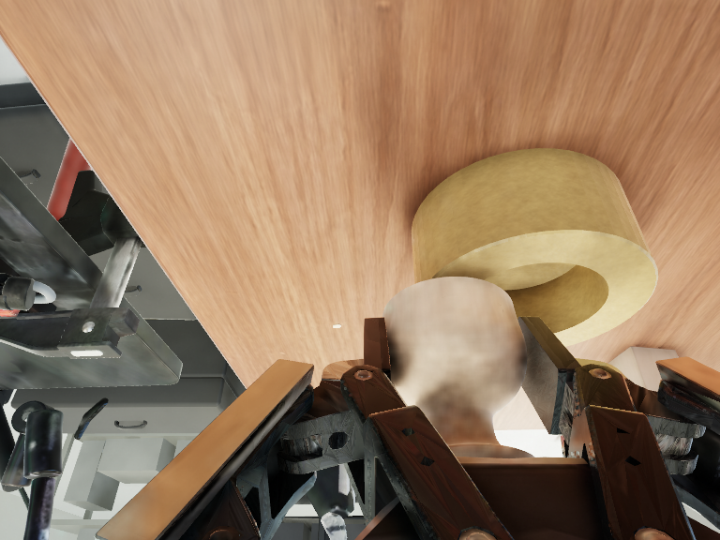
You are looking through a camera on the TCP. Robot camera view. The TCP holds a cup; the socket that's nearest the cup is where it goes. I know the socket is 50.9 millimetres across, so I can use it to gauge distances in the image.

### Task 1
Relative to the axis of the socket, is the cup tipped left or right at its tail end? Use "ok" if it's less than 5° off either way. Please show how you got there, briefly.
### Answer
Leading end at (446, 315)
30 mm back along its center line: (456, 394)
If it were straight, that would be at (456, 396)
The difference has a component of 1.3 px right
At about 3.15 px/mm, that's 1.3 / 3.15 = 0.4 mm
Its tail end leans asin(0.4 / 30) = 1° that way, so its leading end points left
So: ok
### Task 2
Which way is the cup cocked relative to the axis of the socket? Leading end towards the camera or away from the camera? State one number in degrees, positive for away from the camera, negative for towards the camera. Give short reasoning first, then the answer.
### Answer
If it were straight, the cup would be seen about 60° from end-on
It's seen about 57° from end-on
Its tail end leans 60 - 57 = 3° towards the camera, so its leading end points away from the camera
So: 3
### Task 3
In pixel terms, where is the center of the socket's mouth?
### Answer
(531, 305)
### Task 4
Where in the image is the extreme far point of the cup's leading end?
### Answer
(456, 346)
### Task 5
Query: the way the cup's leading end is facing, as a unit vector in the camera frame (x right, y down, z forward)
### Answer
[0.01, -0.78, 0.63]
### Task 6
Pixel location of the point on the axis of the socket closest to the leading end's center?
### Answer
(532, 311)
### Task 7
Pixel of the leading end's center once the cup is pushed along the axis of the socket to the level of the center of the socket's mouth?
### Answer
(446, 309)
